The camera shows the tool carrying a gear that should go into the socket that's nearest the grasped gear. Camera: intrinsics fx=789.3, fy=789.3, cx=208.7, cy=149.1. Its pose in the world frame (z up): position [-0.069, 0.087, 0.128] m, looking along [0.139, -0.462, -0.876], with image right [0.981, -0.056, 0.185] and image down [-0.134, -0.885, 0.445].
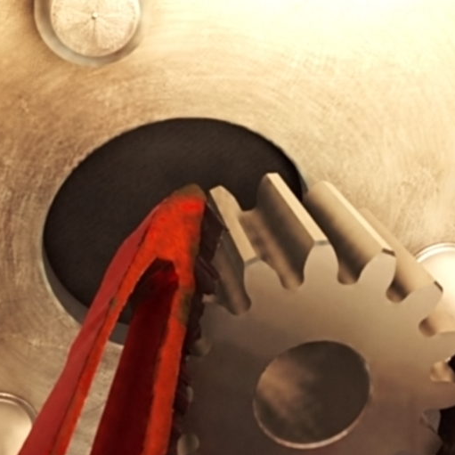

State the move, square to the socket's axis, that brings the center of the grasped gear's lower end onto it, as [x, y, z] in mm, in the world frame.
[-10.0, -3.0, 0.0]
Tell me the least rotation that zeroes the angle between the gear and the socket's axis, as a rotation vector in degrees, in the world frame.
[9, 0, 0]
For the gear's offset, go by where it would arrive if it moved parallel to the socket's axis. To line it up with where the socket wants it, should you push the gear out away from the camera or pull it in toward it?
Push out
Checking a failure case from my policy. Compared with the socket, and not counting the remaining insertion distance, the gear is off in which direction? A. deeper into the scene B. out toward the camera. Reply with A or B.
B
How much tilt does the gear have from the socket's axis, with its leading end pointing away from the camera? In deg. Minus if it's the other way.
9
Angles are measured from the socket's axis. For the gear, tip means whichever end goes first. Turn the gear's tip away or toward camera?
toward
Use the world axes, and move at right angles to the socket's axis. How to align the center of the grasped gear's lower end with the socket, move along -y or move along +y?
-y
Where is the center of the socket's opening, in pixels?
(182, 245)
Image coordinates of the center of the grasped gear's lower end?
(266, 300)
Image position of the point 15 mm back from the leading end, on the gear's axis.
(292, 351)
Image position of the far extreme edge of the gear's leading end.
(301, 406)
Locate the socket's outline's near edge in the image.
(139, 127)
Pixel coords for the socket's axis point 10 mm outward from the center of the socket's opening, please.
(191, 277)
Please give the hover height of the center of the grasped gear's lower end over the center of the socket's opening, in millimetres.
23.1
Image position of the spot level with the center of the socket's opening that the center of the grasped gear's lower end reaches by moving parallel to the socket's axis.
(235, 223)
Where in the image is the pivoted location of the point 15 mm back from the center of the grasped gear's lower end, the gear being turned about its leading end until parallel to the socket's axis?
(293, 365)
